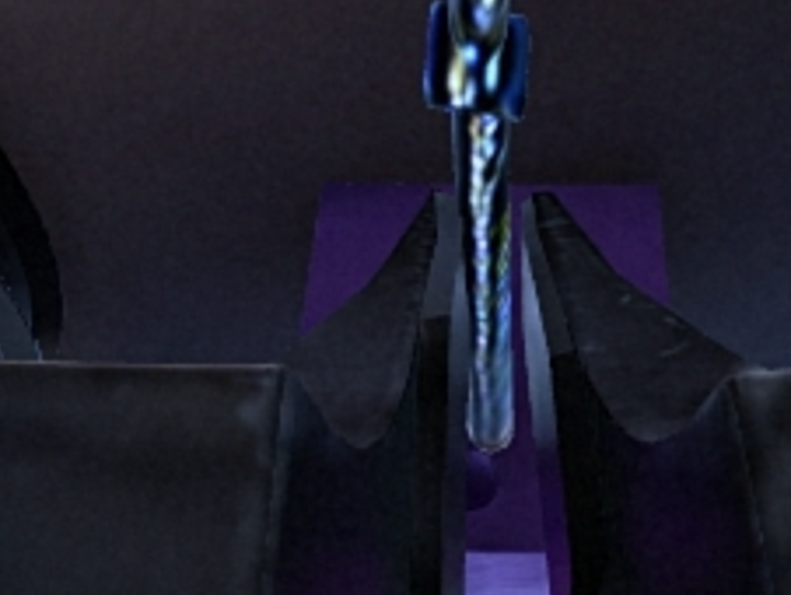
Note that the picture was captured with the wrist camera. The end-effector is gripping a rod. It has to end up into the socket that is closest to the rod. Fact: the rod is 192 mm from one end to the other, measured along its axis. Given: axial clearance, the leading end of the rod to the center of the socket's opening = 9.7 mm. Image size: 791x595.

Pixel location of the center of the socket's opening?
(468, 480)
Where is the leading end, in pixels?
(490, 429)
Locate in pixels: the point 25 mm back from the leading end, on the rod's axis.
(491, 362)
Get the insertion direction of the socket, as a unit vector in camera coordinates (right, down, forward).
[0.00, 0.71, 0.70]
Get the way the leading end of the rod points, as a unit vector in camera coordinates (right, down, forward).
[-0.02, 0.72, 0.69]
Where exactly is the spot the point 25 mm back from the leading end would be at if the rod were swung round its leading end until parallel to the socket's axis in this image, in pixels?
(488, 364)
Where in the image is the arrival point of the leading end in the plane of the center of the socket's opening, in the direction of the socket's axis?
(491, 451)
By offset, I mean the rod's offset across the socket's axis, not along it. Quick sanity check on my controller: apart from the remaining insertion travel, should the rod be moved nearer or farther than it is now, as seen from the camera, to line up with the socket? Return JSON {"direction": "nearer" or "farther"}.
{"direction": "nearer"}
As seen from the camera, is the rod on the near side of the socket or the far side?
far
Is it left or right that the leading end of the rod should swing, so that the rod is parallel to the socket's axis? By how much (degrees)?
1° right
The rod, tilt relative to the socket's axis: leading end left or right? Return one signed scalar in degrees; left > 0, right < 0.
1
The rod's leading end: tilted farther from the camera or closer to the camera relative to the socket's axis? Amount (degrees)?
1° closer
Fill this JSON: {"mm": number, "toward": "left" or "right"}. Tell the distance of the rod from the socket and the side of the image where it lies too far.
{"mm": 4.5, "toward": "right"}
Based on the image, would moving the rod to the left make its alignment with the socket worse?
No
